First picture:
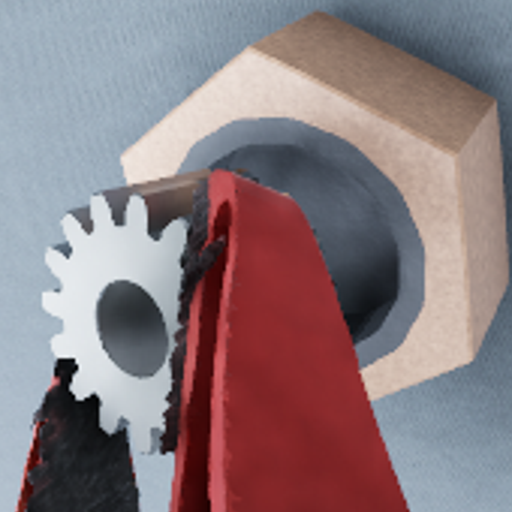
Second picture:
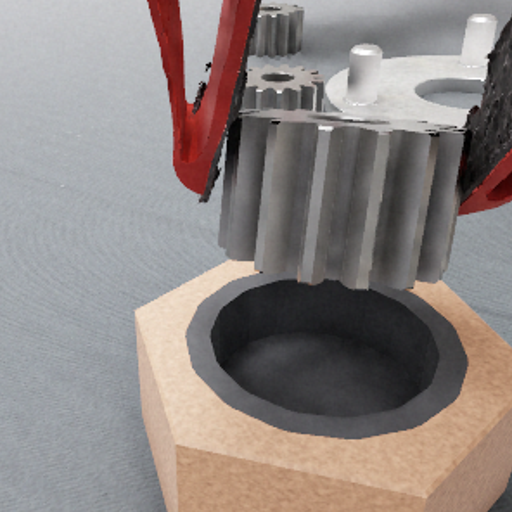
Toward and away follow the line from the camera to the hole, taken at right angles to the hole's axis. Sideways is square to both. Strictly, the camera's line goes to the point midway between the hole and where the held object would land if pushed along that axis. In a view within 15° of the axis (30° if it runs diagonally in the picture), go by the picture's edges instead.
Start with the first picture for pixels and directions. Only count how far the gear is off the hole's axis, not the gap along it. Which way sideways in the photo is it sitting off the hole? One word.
left

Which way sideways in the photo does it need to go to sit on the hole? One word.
right

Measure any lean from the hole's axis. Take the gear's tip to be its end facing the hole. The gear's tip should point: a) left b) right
a

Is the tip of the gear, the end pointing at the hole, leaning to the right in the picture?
Yes

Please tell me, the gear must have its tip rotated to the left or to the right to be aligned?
To the left.

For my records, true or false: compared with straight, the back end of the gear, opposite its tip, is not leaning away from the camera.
True

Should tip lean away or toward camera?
toward

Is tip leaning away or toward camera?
away
